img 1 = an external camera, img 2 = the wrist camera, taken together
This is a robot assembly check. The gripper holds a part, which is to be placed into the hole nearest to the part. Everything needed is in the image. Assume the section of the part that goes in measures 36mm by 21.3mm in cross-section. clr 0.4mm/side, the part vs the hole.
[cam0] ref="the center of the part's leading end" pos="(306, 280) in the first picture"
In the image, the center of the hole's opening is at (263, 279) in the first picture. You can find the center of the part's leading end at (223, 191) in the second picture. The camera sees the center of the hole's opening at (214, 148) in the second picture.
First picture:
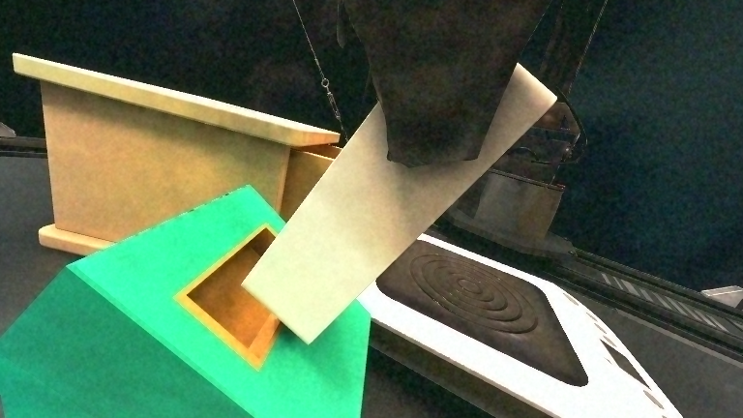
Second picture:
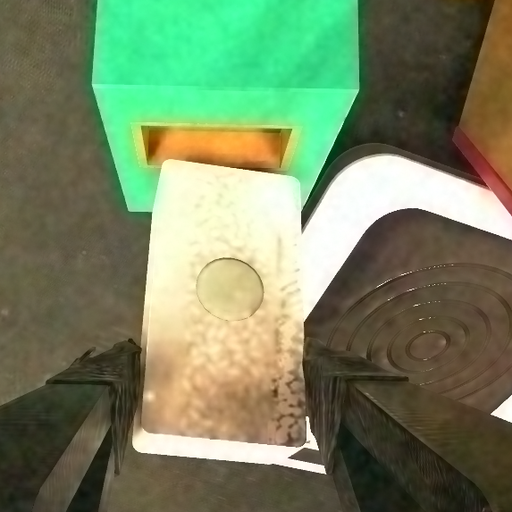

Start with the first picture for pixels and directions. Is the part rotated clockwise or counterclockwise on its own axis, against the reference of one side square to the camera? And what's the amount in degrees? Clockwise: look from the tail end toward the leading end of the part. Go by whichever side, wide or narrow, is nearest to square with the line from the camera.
Clockwise, 0.8°
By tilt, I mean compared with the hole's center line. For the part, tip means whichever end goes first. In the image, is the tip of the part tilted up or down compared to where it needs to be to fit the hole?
down
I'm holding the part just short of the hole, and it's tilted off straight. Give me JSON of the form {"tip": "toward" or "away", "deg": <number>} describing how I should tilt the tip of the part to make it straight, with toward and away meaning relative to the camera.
{"tip": "toward", "deg": 4.3}
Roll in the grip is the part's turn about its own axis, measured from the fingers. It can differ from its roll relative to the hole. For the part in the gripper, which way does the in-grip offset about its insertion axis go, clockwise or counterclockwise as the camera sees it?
clockwise
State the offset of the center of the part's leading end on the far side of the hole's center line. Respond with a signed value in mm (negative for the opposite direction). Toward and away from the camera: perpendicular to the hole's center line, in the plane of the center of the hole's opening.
5.0
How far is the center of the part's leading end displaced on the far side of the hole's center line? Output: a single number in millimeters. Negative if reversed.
5.0
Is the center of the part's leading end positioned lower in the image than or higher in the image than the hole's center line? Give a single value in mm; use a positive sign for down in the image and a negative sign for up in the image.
7.6
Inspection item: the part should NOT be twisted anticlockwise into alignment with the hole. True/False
False
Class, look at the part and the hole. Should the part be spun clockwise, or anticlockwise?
anticlockwise
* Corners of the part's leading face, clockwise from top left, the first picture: (238, 288), (306, 237), (349, 275), (305, 348)
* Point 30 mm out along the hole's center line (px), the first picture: (339, 223)
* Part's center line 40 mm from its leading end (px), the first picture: (392, 182)
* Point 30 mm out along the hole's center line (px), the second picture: (211, 259)
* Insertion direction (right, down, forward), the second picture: [0.04, -0.98, 0.18]
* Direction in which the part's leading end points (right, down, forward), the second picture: [0.06, -0.92, 0.39]
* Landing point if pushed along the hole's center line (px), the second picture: (224, 163)
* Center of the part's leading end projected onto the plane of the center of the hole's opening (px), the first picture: (287, 293)
